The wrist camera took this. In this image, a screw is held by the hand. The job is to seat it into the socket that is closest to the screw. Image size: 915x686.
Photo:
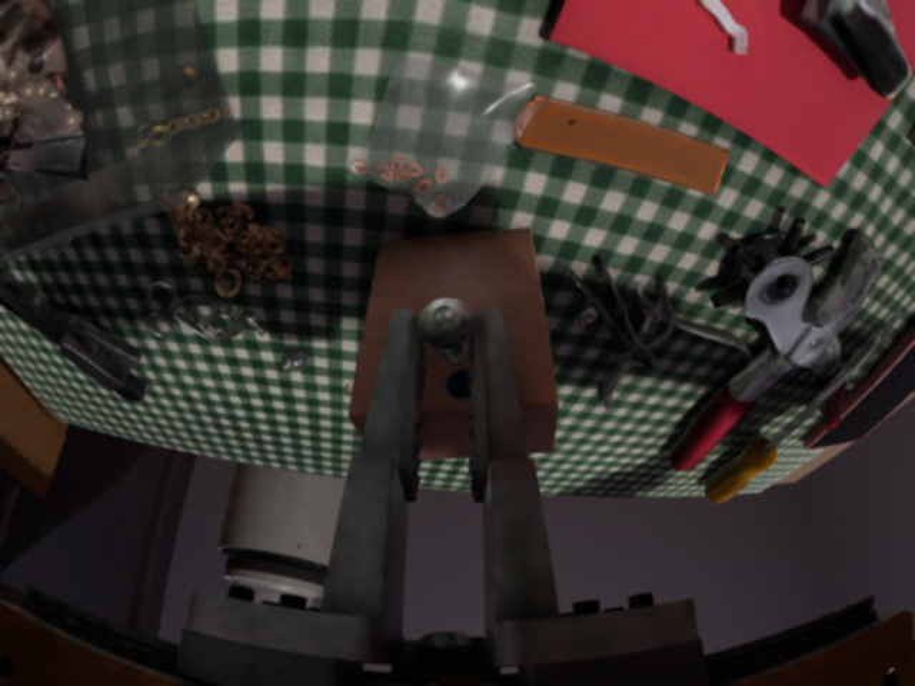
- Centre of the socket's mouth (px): [462, 384]
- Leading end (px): [453, 350]
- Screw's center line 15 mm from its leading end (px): [444, 316]
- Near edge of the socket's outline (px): [465, 396]
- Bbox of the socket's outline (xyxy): [447, 371, 477, 397]
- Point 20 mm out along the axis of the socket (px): [451, 336]
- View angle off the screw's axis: 30°
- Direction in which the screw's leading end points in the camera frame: [0.13, 0.49, 0.86]
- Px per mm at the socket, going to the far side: 3.1
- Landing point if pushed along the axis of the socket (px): [461, 384]
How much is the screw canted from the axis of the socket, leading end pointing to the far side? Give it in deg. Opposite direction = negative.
9
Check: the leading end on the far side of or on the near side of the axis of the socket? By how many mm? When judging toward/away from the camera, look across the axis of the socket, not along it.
Near side, 0.1 mm
